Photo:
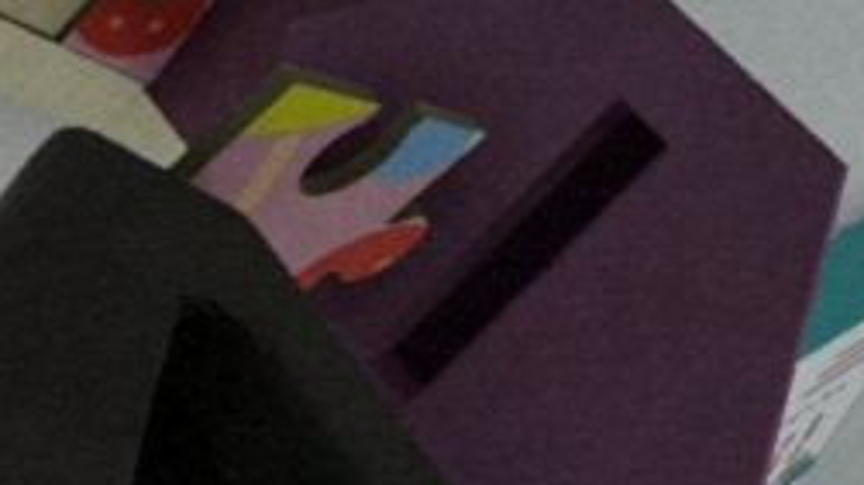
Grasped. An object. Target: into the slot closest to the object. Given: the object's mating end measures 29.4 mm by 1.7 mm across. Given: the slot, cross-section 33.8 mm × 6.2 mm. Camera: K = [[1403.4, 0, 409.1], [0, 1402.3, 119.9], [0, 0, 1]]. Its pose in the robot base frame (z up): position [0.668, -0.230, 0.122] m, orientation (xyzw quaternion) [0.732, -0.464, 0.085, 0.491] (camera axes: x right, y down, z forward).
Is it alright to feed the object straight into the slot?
No. Tilt the object's back end 13 deg right, pivoting on its leading end. Turn it 7 deg counterclockwise, as seen from its back end. Shift the object 9 mm right. Then push it straight in.

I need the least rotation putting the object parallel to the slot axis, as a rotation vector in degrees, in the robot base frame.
[10, 0, -8]

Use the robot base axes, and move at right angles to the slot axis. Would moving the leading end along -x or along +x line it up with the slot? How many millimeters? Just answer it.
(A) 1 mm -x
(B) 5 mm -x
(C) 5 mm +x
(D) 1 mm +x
C

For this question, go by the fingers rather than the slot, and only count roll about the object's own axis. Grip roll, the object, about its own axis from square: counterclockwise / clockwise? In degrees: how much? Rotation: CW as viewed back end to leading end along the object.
Clockwise, 1 deg

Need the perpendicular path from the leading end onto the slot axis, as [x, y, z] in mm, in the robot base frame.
[4.9, -3.5, 6.7]
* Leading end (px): (402, 242)
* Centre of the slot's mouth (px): (508, 255)
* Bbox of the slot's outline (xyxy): [353, 95, 669, 412]
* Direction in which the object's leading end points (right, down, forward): [0.45, 0.10, 0.89]
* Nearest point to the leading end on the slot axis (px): (503, 255)
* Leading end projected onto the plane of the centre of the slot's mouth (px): (410, 242)
